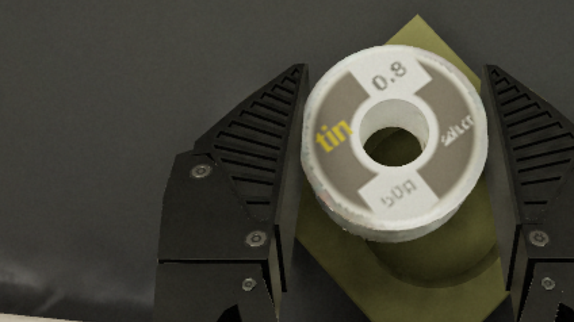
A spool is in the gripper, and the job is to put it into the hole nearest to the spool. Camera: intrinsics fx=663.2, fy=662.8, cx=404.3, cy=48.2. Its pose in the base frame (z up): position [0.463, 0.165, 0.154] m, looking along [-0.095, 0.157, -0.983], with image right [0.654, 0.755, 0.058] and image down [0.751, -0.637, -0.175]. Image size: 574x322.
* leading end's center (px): [392, 156]
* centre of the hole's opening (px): [436, 201]
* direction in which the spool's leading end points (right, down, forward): [-0.06, 0.39, 0.92]

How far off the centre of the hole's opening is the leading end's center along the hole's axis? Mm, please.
Hard to tell from nearly end-on: probably 1 to 25 mm. A side view would settle it.
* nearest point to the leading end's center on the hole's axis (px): [439, 202]
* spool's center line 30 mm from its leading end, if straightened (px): [395, 155]
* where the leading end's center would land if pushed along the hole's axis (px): [391, 156]

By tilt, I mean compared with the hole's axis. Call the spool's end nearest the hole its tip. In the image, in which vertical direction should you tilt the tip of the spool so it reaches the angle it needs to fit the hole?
Up

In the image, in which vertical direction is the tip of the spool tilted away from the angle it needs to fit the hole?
Down

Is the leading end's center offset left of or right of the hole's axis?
left

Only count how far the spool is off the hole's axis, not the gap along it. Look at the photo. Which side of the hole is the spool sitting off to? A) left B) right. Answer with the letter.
A

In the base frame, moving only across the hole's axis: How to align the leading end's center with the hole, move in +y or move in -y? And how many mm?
+y, 1.9 mm

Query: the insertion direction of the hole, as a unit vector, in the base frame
[0.00, 0.00, -1.00]

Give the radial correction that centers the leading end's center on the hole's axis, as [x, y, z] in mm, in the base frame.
[22.0, 1.9, 0.0]

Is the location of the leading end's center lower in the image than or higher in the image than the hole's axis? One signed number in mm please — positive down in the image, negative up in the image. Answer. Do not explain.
-15.4

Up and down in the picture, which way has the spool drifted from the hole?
Up
